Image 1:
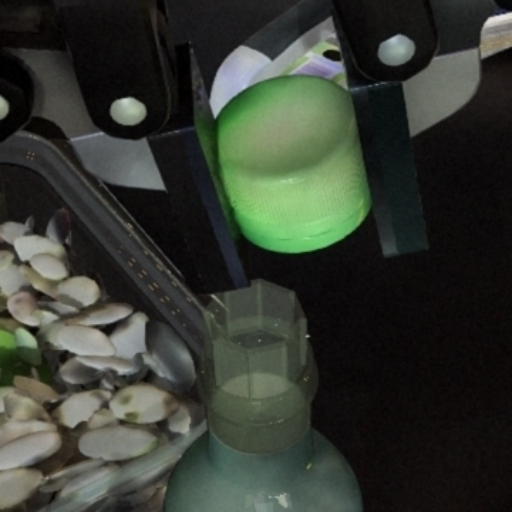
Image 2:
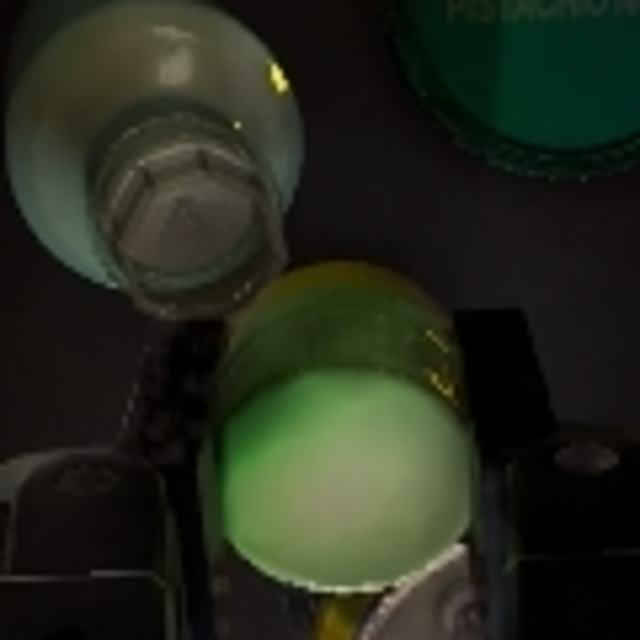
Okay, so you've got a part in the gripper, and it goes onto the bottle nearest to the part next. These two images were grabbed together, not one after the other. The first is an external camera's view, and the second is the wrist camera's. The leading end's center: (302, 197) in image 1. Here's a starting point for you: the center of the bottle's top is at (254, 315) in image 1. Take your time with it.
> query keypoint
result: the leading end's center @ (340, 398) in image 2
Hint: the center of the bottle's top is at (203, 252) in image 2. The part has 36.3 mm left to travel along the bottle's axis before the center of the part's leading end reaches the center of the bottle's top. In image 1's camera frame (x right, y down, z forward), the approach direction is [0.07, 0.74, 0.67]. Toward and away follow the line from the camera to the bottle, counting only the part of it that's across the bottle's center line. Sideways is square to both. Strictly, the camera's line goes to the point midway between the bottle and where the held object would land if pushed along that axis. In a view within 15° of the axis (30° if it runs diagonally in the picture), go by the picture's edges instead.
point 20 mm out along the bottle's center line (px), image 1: (250, 242)
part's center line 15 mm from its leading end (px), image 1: (286, 136)
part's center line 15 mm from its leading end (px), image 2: (343, 469)
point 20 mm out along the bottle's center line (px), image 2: (224, 299)
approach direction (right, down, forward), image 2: [-0.25, -0.10, 0.96]
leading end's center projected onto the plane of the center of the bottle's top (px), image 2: (281, 298)
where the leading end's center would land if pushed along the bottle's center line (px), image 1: (302, 337)
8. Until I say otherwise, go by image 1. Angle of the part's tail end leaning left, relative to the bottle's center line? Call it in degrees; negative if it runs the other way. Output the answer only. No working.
+10
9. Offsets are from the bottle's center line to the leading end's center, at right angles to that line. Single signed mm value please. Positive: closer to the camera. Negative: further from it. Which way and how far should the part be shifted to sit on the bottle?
-6.1
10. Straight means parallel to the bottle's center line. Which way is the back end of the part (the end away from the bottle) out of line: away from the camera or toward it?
Toward it
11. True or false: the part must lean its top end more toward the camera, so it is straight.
False
